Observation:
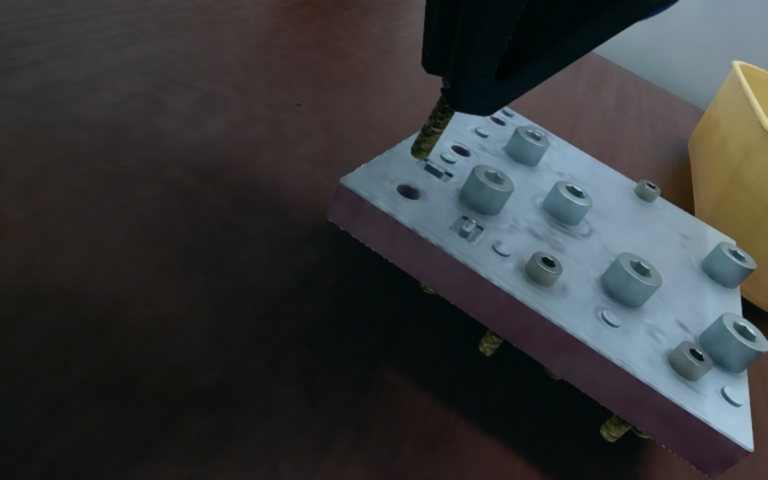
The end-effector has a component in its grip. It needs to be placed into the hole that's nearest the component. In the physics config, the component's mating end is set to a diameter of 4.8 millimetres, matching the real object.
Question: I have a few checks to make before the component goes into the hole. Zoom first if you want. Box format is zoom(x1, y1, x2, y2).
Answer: zoom(340, 50, 500, 210)
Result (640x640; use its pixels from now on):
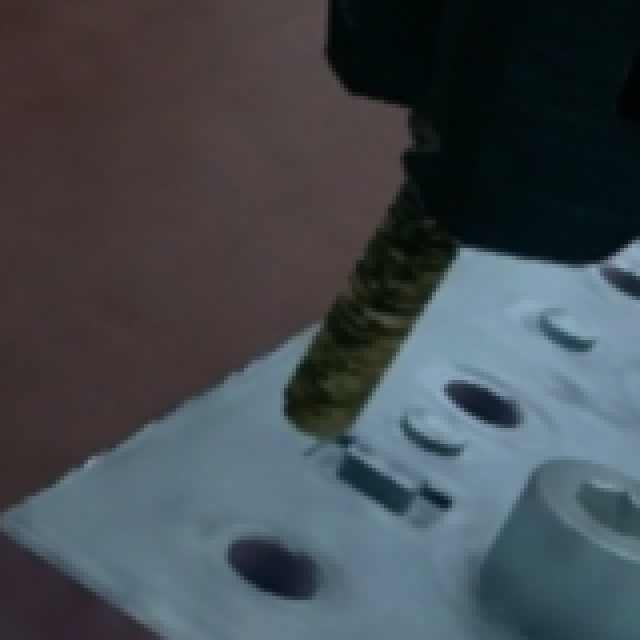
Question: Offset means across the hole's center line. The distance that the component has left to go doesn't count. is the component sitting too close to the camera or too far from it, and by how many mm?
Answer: too close to the camera, 1.8 mm
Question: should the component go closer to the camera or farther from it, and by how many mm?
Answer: farther from the camera, 1.8 mm
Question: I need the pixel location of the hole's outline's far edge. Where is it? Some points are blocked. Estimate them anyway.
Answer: [285, 543]
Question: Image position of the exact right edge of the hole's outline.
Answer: [319, 587]
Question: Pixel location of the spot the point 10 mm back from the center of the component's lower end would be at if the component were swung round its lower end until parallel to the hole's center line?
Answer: [376, 283]
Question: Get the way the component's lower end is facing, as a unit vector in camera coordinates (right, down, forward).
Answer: [-0.41, 0.66, 0.63]
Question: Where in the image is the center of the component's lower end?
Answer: [309, 422]
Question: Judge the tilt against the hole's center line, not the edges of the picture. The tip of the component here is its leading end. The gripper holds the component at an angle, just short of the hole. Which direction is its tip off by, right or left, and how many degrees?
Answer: Left, 4 degrees
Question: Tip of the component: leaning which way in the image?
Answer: Left
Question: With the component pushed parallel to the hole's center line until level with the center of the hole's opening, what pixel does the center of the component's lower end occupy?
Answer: [241, 564]
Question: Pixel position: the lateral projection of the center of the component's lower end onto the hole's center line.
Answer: [343, 424]
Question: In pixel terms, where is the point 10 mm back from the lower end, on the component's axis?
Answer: [385, 294]
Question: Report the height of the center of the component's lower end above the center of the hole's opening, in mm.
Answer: 11.2
